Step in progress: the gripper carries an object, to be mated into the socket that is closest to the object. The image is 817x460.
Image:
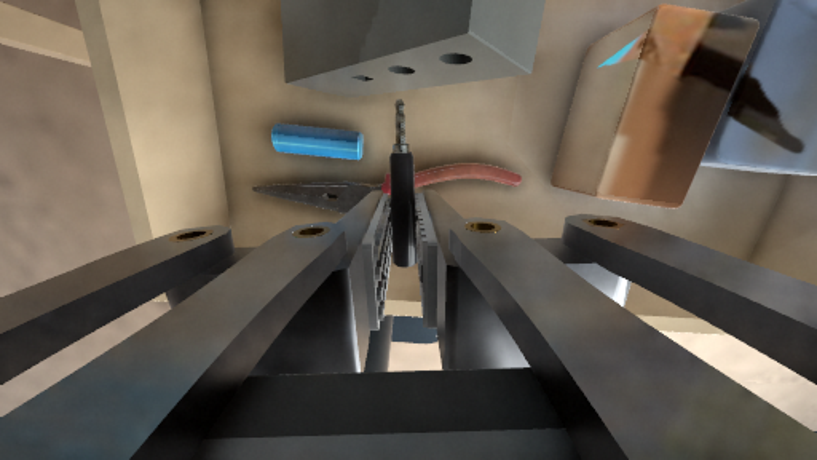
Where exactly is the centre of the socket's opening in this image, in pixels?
(401, 70)
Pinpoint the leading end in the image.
(399, 99)
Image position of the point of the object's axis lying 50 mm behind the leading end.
(404, 236)
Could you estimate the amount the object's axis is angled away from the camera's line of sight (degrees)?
85°
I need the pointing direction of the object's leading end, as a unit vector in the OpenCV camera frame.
[-0.03, -0.93, -0.37]
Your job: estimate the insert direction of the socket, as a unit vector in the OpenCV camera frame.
[0.08, -0.95, -0.29]
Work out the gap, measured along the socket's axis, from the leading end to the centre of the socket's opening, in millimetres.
10 mm
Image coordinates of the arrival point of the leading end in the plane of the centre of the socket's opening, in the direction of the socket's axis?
(401, 65)
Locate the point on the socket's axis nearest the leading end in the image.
(399, 102)
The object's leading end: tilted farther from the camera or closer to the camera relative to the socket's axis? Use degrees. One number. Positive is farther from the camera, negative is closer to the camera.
-4
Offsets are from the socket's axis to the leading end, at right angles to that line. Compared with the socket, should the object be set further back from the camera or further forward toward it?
Further back
